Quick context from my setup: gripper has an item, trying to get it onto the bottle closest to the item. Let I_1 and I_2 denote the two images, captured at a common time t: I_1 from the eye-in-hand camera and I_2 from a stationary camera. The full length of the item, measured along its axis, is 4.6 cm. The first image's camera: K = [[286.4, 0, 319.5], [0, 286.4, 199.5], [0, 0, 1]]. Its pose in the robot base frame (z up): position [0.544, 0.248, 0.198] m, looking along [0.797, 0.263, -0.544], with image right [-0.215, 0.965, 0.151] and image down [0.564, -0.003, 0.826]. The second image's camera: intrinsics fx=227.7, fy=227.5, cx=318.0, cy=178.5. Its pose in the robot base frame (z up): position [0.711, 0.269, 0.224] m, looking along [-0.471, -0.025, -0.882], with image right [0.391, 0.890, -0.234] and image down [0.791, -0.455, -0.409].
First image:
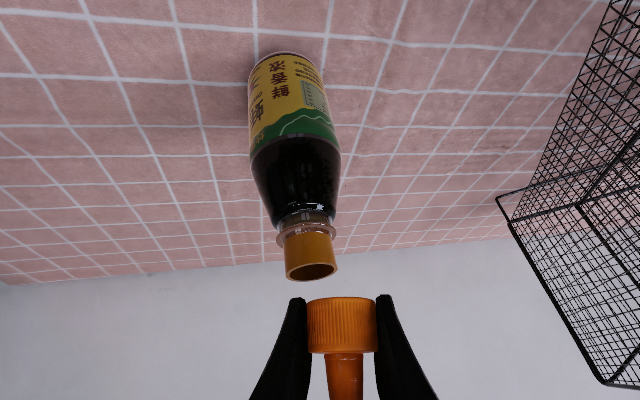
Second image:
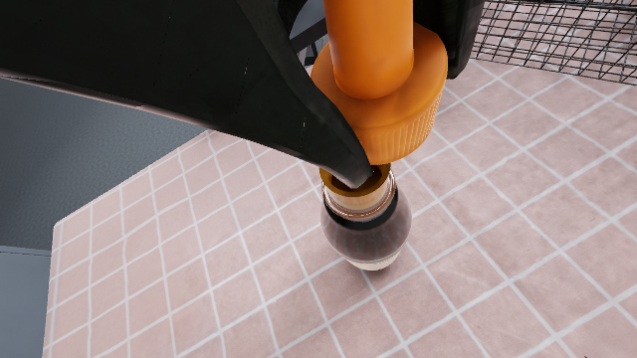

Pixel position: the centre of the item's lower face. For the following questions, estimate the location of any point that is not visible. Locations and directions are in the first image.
[340, 303]
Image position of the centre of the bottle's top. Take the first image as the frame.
[311, 272]
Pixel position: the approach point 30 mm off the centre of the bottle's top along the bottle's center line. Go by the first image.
[321, 341]
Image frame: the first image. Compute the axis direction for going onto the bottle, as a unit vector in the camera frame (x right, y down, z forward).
[-0.15, -0.83, 0.54]
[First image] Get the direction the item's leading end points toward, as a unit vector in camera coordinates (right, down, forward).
[-0.02, -0.87, 0.49]
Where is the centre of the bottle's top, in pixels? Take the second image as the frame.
[353, 163]
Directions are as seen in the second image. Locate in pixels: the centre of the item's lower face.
[376, 115]
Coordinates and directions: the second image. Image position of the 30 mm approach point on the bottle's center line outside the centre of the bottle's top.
[341, 104]
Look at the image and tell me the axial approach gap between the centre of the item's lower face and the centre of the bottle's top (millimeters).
16.1 mm
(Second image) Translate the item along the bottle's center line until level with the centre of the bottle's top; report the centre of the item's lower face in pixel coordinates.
[377, 145]
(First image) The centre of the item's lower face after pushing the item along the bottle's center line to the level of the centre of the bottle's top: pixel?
[334, 269]
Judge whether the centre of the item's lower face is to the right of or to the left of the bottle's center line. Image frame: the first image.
right
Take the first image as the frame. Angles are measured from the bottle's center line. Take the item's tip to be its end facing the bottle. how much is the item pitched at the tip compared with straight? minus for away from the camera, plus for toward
+3°
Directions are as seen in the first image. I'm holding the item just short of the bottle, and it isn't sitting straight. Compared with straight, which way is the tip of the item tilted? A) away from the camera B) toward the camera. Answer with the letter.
B
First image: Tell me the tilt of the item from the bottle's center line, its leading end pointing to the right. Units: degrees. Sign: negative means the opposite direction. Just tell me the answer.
8
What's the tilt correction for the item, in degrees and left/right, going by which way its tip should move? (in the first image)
8° left
